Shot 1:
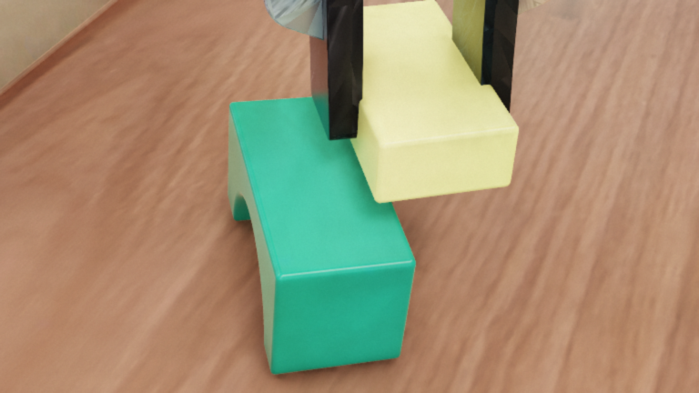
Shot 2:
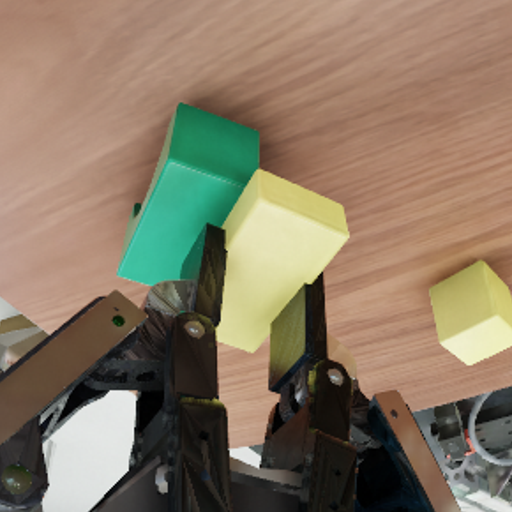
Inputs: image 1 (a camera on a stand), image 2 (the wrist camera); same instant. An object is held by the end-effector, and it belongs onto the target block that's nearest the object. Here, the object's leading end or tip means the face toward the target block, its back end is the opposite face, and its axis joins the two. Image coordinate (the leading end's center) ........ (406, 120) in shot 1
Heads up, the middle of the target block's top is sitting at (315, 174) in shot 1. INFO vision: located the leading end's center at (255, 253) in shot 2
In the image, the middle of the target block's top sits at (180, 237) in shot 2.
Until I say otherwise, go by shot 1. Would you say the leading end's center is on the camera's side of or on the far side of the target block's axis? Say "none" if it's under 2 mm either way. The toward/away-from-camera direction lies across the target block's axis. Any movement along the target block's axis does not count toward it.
Far side
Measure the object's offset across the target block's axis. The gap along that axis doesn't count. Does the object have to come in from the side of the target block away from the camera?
Yes
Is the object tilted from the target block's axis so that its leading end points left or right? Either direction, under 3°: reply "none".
Right
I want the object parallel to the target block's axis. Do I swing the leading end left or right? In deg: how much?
5° left
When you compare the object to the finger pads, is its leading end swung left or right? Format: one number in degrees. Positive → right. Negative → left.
0
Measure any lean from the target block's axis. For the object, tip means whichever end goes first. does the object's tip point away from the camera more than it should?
no
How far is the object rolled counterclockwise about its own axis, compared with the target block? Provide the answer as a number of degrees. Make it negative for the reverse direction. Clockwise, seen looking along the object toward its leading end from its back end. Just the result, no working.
-1
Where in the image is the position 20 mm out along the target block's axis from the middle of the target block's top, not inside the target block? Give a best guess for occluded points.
(321, 99)
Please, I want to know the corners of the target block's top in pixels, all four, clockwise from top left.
(228, 99), (349, 91), (417, 263), (273, 278)
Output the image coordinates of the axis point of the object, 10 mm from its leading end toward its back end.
(407, 82)
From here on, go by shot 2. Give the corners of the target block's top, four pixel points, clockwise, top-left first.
(168, 158), (261, 191), (189, 299), (113, 276)
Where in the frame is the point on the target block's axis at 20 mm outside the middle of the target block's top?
(173, 286)
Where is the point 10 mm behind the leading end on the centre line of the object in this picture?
(254, 275)
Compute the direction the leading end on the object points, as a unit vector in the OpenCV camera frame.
[0.09, -0.67, 0.74]
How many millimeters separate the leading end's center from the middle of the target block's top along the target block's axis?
5.4 mm
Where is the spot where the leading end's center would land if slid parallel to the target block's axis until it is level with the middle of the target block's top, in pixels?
(255, 240)
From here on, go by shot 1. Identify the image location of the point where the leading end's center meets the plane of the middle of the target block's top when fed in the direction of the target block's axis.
(403, 139)
